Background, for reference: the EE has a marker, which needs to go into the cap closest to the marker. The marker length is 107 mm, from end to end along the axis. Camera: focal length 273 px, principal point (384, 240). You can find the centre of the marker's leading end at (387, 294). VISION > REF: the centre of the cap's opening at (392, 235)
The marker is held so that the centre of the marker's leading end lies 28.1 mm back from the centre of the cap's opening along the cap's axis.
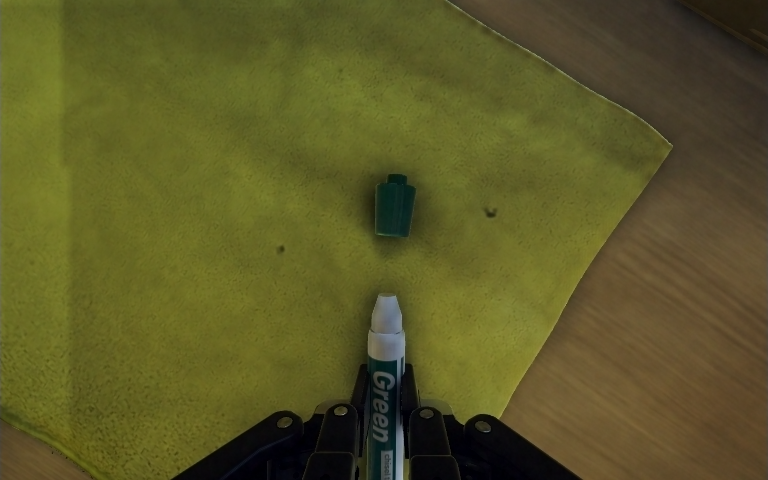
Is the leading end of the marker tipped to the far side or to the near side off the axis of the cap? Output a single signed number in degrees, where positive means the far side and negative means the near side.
-1
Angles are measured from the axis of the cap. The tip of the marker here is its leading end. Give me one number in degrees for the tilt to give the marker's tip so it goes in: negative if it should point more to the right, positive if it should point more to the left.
-4°
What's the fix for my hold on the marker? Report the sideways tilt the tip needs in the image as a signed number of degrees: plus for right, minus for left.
4°
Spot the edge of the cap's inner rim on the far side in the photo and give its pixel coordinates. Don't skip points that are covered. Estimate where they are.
(392, 235)
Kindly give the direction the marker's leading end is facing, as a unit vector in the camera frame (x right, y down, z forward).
[0.01, -1.00, -0.05]
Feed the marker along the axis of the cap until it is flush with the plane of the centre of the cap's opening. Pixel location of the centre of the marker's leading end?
(392, 235)
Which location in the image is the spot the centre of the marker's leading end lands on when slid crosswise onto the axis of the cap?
(387, 294)
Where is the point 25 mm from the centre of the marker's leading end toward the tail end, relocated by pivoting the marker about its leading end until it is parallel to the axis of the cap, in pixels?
(382, 346)
